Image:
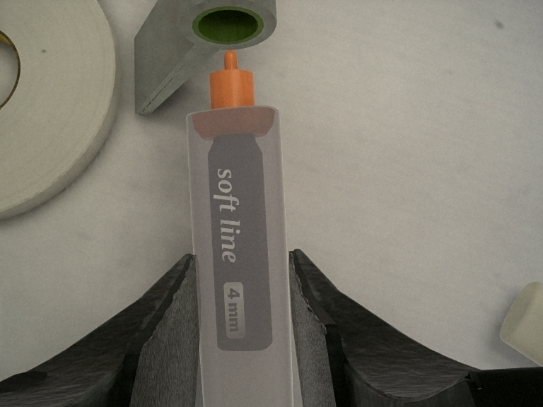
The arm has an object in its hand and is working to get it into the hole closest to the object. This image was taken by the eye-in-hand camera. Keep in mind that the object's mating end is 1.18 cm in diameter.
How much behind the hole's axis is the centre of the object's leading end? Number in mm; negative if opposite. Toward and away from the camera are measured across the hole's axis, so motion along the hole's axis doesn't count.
0.4
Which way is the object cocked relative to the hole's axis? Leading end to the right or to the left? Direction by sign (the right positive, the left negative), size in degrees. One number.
0
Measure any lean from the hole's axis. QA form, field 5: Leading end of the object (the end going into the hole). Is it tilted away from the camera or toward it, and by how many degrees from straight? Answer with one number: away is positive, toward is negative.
-10°
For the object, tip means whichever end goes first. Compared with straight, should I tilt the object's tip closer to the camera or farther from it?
Farther from the camera.
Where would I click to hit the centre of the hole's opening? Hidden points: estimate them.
(228, 26)
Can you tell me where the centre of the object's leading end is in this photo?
(230, 50)
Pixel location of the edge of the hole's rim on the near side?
(227, 9)
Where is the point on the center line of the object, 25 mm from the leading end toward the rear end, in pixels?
(235, 143)
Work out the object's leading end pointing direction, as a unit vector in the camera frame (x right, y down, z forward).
[-0.05, -1.00, 0.03]
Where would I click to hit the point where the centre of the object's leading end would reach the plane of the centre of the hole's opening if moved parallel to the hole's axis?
(228, 27)
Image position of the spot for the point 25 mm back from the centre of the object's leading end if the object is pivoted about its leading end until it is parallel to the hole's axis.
(234, 139)
